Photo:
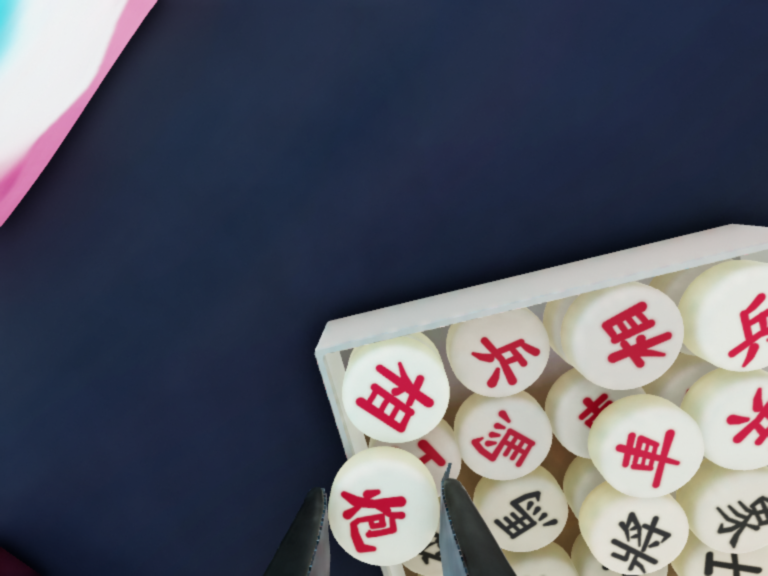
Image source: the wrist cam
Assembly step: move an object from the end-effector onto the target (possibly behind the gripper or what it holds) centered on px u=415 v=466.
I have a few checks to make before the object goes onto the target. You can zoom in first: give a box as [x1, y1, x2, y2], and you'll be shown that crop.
[270, 326, 520, 576]
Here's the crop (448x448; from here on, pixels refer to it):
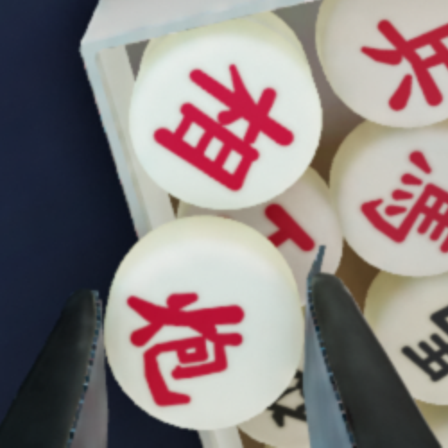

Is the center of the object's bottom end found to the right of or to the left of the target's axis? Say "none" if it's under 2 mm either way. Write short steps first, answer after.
Leading end at (204, 300), target at (259, 250)
Gap along the axis ≈ 10.3 mm
Pushed straight on, it lands at (204, 252)
Its miss has a component of 55.9 px to the left
Scale that way ≈ 6.42 px/mm
Offset = 55.9 / 6.42 = 8.7 mm
=> left

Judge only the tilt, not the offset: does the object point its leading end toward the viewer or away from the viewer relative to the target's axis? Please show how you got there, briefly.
If it were straight, the object would be seen about 40° from end-on
It's seen about 32° from end-on
Its back end leans 40 - 32 = 8° toward the viewer, so its leading end points away from the viewer
=> away
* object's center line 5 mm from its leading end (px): (204, 322)
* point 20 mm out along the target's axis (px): (271, 352)
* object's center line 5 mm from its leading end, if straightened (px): (204, 326)
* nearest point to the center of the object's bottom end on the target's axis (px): (265, 298)
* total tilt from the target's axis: 8°
